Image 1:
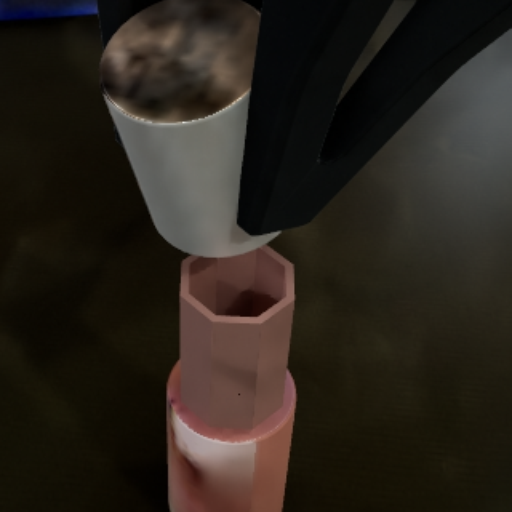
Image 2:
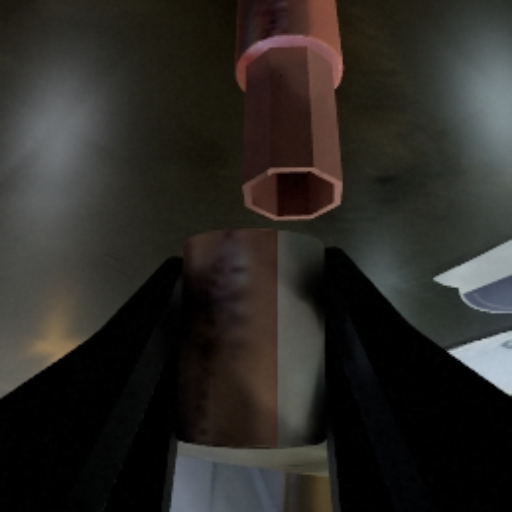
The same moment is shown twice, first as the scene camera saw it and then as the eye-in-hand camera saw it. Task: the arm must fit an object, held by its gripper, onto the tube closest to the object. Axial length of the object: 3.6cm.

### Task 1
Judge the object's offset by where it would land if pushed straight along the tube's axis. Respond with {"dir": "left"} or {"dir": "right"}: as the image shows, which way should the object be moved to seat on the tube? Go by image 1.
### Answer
{"dir": "right"}
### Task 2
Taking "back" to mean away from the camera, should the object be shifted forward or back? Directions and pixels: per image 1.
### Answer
forward
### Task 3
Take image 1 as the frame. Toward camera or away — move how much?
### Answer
8 mm toward the camera.
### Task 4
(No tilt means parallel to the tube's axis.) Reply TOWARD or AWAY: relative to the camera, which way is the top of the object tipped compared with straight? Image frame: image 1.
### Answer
TOWARD
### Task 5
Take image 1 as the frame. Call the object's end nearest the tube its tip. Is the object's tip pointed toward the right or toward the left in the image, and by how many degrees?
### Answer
Toward the right, 11°
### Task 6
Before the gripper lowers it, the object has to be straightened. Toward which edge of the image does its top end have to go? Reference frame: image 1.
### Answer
Right
